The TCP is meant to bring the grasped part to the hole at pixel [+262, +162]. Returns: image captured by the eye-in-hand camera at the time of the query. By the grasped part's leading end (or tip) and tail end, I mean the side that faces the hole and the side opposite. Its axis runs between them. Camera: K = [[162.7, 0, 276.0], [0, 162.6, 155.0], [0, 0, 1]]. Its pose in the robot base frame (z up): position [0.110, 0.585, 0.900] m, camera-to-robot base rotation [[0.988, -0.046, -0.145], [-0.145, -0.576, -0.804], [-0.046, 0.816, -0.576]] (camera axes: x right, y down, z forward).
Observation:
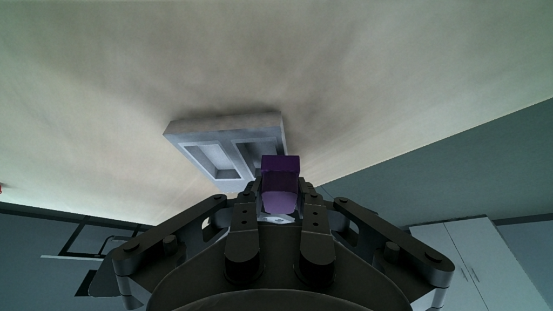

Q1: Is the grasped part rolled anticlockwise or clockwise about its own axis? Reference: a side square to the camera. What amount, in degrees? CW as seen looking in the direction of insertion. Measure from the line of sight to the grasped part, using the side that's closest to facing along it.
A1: 0°

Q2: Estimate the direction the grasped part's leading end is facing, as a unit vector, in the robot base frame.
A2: [-0.02, 0.01, -1.00]

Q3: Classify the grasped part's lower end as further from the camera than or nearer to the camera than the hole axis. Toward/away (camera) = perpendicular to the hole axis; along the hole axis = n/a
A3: Further

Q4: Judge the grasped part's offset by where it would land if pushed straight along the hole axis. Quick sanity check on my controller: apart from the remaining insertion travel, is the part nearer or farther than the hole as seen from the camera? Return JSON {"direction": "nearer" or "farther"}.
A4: {"direction": "farther"}

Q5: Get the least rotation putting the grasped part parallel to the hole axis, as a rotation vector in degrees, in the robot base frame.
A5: [-1, -1, 0]

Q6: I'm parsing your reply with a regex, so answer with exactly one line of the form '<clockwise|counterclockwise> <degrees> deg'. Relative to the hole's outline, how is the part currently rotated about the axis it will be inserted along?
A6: clockwise 8 deg

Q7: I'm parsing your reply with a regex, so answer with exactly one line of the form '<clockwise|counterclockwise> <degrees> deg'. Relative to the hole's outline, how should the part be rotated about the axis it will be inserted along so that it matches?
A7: counterclockwise 8 deg

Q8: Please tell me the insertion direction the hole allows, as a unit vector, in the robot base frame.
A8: [0.00, 0.00, -1.00]

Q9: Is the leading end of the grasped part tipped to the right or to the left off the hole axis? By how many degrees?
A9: 1° left
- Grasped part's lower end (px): (280, 172)
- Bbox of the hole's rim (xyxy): [234, 140, 282, 178]
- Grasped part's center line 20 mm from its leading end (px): (279, 191)
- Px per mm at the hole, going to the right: 1.0
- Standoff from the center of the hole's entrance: 8.1 mm
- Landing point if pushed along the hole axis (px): (280, 165)
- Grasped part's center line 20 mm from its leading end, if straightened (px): (279, 191)
